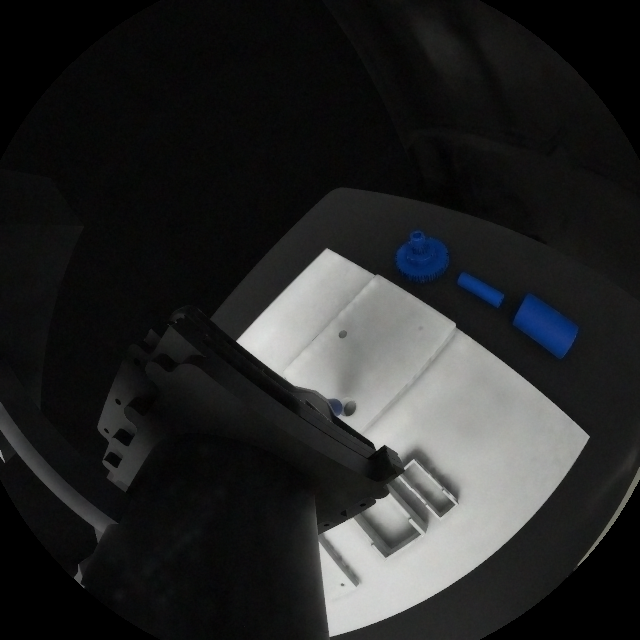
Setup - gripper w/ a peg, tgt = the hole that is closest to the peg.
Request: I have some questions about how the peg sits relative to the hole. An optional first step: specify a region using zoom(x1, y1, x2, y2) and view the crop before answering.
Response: zoom(290, 360, 390, 460)
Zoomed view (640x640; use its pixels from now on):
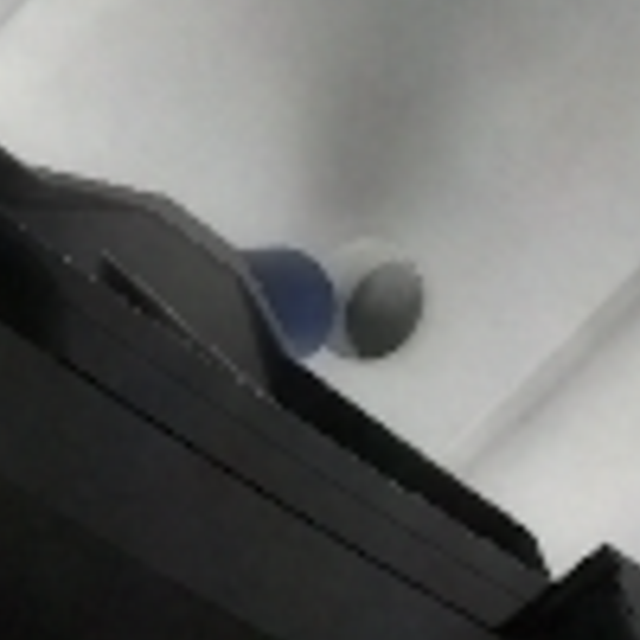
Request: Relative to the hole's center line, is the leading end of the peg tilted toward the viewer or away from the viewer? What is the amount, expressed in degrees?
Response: Can't tell exactly from this view: probably between 2° away and 35° away. A closer look or another angle would help.
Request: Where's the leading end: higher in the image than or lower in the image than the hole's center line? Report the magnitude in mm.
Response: Lower, 5.1 mm
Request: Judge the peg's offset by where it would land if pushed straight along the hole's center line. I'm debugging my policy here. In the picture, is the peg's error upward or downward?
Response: Downward
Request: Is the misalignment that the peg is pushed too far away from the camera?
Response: Yes
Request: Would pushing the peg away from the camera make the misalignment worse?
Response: Yes
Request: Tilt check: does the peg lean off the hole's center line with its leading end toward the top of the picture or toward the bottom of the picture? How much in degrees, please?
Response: Unclear from this view: somewhere between 17° up and 16° down. A closer look or another angle would help.
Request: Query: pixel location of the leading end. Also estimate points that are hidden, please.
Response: (279, 306)
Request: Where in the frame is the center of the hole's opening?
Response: (365, 300)
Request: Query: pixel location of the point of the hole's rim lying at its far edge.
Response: (313, 279)
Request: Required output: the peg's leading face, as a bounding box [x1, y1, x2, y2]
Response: [223, 245, 337, 366]
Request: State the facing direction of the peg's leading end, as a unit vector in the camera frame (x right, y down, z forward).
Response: [0.44, 0.26, 0.86]
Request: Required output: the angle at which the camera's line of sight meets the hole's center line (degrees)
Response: 24°
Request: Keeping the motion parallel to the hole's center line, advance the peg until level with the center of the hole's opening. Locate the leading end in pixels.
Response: (339, 329)
